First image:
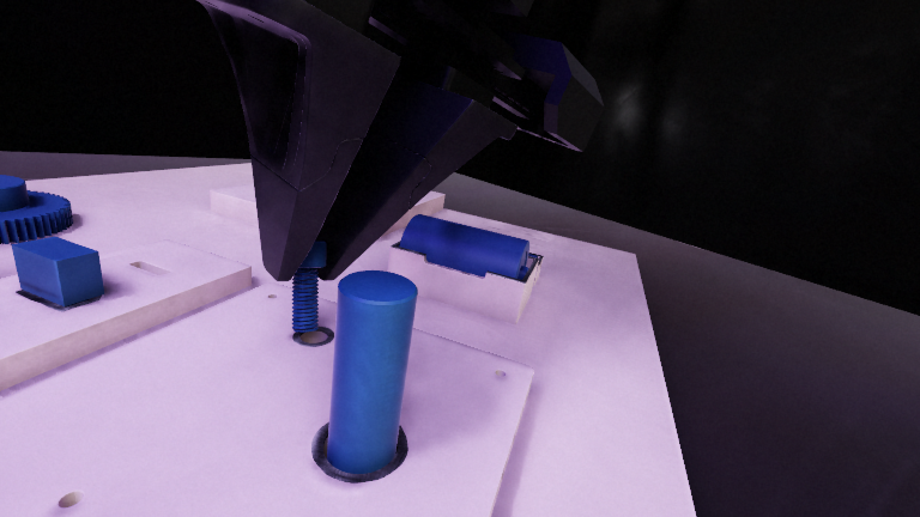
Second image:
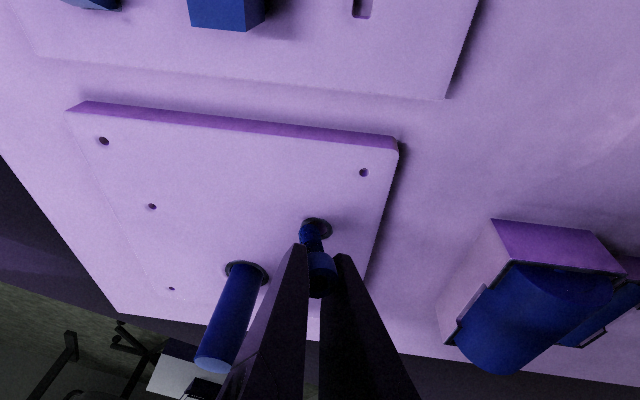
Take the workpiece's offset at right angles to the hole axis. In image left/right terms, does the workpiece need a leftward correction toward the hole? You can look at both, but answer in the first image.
No

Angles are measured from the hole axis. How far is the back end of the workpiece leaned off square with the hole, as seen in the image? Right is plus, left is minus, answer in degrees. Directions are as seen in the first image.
-2°

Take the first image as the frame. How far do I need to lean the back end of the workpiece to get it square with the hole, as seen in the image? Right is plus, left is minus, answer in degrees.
2°

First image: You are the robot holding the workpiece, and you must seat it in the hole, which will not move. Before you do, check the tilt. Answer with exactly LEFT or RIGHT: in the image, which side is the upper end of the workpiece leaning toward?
LEFT

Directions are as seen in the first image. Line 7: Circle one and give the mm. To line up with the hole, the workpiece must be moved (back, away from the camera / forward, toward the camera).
Back, away from the camera, 1.3 mm

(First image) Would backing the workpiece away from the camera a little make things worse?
No

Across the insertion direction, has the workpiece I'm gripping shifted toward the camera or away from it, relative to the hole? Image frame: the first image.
It has shifted toward the camera.

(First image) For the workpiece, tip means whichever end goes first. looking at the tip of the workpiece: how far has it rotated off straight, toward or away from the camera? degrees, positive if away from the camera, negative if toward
-19°

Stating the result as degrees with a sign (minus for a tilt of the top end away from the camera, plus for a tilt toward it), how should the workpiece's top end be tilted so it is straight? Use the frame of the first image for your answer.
+19°
